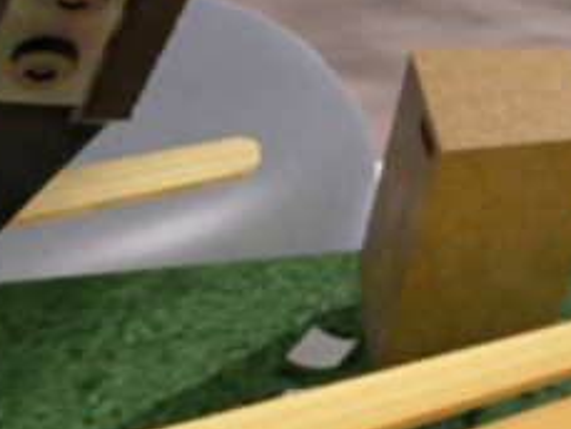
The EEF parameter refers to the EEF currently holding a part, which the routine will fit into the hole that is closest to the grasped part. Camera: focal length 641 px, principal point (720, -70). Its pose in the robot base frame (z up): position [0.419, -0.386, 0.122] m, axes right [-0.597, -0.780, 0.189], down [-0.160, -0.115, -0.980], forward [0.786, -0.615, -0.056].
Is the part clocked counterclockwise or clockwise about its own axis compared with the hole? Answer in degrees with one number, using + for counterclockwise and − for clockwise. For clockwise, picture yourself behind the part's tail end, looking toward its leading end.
2
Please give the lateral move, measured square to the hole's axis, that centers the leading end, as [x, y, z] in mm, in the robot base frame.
[-1.2, 0.0, 1.5]
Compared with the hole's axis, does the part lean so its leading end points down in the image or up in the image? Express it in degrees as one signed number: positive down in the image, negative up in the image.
-8
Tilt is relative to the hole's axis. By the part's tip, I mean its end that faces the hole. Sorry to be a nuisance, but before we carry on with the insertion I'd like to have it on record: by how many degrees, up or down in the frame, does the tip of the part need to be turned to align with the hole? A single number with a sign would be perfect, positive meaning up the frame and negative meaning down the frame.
-8°
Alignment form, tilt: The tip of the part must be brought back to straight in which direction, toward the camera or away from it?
The tip must be brought back 8° away from the camera.
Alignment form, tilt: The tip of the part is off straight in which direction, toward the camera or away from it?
The tip is off straight by 8° toward the camera.
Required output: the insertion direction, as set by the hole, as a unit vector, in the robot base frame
[0.00, -1.00, 0.00]
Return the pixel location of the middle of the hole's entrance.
(425, 136)
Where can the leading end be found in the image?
(259, 154)
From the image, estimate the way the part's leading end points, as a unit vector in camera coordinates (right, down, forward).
[0.84, -0.05, 0.54]
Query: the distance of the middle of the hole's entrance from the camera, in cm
14.5 cm
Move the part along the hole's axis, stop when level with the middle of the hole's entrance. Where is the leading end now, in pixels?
(423, 140)
